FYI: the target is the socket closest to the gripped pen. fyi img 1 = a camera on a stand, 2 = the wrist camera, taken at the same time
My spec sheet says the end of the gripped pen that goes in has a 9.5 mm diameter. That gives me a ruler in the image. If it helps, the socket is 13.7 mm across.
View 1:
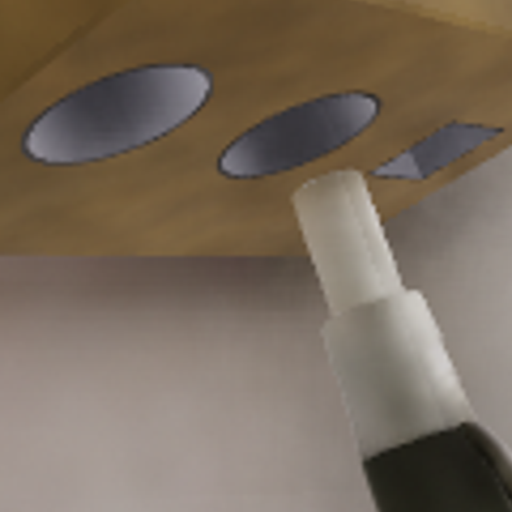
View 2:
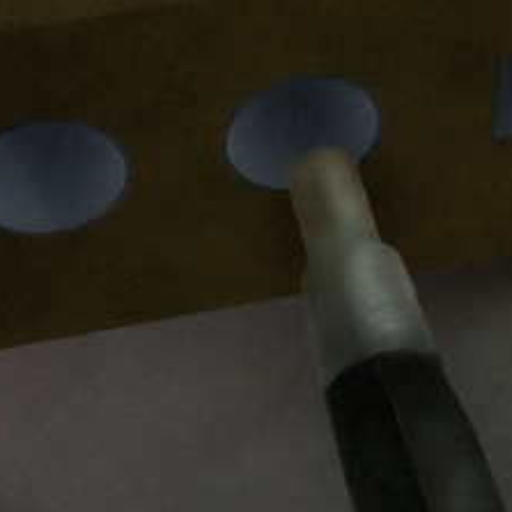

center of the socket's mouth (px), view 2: (303, 135)
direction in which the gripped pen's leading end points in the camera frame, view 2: [-0.23, -0.73, 0.64]
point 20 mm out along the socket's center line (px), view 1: (392, 357)
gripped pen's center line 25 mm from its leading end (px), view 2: (398, 413)
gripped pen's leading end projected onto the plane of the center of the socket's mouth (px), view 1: (304, 136)
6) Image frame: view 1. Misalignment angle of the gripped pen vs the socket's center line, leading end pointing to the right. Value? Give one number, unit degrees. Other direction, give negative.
3
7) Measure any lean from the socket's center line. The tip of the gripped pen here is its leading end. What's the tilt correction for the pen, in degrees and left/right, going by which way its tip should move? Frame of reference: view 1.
3° left
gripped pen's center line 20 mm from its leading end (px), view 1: (410, 413)
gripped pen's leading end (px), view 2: (320, 168)
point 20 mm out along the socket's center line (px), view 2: (354, 310)
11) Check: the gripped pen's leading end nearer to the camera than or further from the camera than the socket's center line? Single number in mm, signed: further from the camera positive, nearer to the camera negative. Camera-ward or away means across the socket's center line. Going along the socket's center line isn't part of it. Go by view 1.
0.4
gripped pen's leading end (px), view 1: (324, 182)
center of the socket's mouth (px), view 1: (299, 136)
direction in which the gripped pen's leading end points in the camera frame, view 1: [-0.31, -0.91, 0.28]
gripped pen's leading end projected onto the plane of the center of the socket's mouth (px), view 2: (309, 132)
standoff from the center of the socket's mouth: 4.4 mm
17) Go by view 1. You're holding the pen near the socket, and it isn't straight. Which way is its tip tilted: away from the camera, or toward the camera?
toward
